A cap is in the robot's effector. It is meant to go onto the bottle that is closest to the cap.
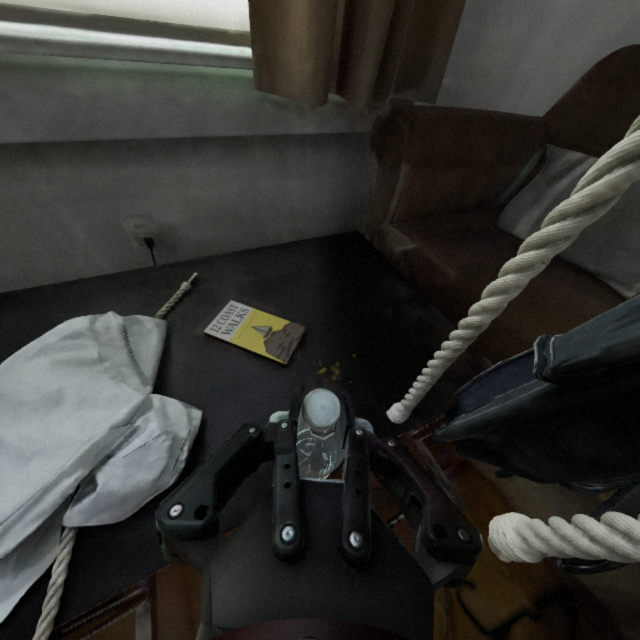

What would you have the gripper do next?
Swing the cap's tail end 4.0 degrees away from the viewer, pivoting on its leading end. Move the cap 3.7 mm to the right and 5.2 mm toward the viewer. Then push it straight on.
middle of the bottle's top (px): [322, 420]
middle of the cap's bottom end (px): [320, 411]
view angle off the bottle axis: 16.5 degrees
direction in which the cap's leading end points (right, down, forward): [-0.06, 0.58, 0.81]
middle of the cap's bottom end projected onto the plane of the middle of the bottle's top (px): [320, 412]
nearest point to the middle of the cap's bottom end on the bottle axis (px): [323, 419]
